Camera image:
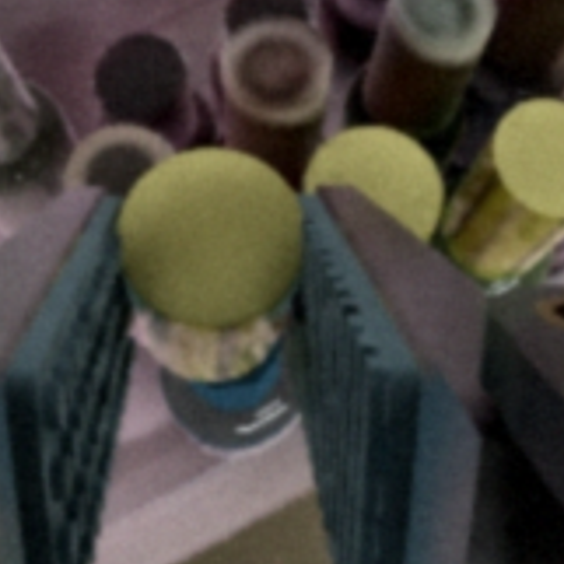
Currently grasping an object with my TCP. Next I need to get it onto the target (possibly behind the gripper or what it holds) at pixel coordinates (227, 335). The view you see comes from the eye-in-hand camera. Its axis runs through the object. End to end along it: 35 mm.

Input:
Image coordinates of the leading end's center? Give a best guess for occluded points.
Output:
(210, 309)
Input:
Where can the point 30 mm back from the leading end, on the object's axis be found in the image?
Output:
(211, 248)
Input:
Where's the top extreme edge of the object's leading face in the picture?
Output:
(210, 239)
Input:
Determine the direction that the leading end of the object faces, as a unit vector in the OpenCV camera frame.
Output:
[-0.02, 0.14, 0.99]
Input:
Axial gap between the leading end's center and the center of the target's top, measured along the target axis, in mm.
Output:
Hard to tell from nearly end-on: about 0 to 12 mm. A look from the side would settle it.
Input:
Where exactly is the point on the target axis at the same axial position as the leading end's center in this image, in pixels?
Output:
(227, 332)
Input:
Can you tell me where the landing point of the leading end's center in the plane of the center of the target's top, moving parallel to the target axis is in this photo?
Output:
(211, 312)
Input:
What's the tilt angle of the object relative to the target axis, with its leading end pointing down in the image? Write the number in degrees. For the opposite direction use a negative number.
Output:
+1
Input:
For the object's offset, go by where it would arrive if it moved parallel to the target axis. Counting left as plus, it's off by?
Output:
2.5 mm
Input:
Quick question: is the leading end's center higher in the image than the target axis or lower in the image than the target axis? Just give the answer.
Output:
higher
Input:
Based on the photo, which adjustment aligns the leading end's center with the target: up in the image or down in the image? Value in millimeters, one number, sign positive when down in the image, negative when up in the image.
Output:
+3.4
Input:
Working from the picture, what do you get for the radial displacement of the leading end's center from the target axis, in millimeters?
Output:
4.2 mm
